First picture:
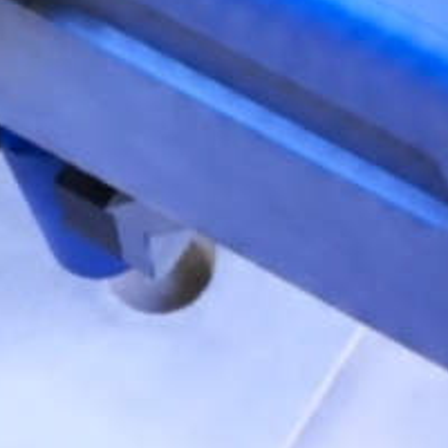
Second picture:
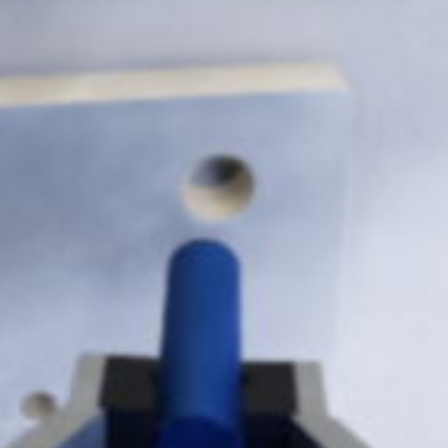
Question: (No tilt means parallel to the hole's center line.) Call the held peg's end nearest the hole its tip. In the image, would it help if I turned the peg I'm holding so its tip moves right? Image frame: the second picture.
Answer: No
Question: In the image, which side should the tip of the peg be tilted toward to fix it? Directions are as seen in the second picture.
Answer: Left
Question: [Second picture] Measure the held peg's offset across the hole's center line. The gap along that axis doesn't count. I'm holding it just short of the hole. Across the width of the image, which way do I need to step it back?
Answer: To the right.
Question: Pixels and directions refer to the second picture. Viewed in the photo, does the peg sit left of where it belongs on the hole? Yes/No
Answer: Yes
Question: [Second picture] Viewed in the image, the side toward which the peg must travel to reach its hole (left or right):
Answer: Right
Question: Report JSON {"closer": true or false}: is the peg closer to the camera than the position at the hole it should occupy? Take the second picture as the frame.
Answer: {"closer": false}
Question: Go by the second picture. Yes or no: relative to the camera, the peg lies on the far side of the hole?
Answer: Yes
